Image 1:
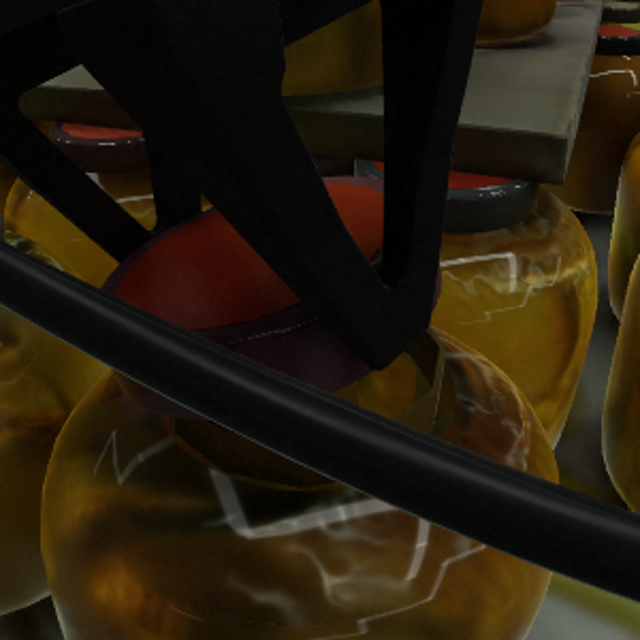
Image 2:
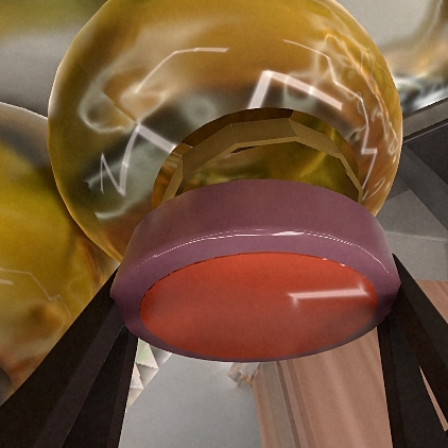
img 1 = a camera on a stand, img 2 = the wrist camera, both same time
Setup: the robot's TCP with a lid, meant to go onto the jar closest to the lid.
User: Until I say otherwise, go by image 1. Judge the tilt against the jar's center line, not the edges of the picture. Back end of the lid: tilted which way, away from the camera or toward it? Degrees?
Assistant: Away from the camera, 2°

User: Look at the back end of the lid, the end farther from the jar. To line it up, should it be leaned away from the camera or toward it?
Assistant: Toward it

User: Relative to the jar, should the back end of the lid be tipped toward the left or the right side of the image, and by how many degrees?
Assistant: Toward the right side, 16 degrees

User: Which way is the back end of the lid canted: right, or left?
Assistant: It's canted left.

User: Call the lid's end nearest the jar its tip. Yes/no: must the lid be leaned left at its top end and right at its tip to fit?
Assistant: no

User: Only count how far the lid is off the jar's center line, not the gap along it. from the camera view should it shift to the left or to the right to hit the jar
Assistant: to the right

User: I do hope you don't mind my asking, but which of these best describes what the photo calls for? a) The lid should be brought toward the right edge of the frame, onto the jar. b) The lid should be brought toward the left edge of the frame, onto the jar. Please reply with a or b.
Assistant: a
